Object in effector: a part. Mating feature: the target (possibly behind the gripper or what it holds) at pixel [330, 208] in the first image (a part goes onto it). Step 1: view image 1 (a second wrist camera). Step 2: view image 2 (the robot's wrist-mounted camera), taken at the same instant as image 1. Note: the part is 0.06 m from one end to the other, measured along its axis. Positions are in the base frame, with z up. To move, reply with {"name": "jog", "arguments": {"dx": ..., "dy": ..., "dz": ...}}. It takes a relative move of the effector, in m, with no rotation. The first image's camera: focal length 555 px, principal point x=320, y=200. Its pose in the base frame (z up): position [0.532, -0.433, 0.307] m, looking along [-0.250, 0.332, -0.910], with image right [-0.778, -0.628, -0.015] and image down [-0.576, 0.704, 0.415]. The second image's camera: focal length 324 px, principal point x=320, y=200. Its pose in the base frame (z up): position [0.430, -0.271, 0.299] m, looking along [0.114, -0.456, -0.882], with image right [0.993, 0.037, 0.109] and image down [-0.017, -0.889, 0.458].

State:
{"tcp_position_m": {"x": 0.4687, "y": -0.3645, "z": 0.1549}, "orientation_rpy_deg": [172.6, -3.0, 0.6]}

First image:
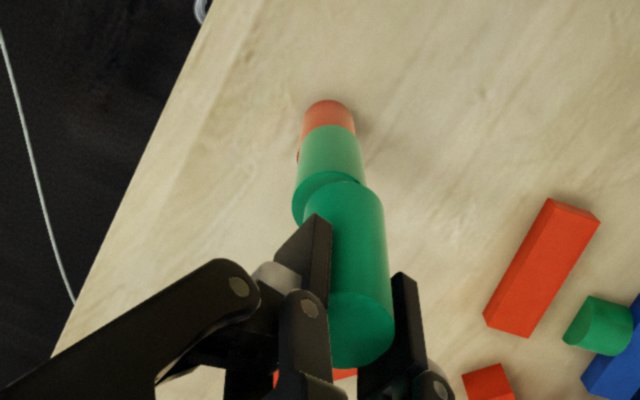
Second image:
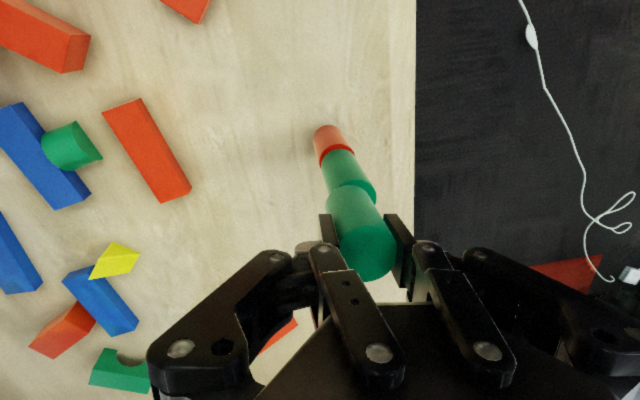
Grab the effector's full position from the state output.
{"x": 0.4687, "y": -0.3645, "z": 0.1549}

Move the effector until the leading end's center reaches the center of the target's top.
{"name": "jog", "arguments": {"dx": 0.0046, "dy": 0.0024, "dz": -0.0039}}

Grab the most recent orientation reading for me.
[172.6, -3.0, 0.6]

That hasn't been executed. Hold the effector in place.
{"name": "jog", "arguments": {"dx": 0.0000, "dy": 0.0000, "dz": 0.0000}}
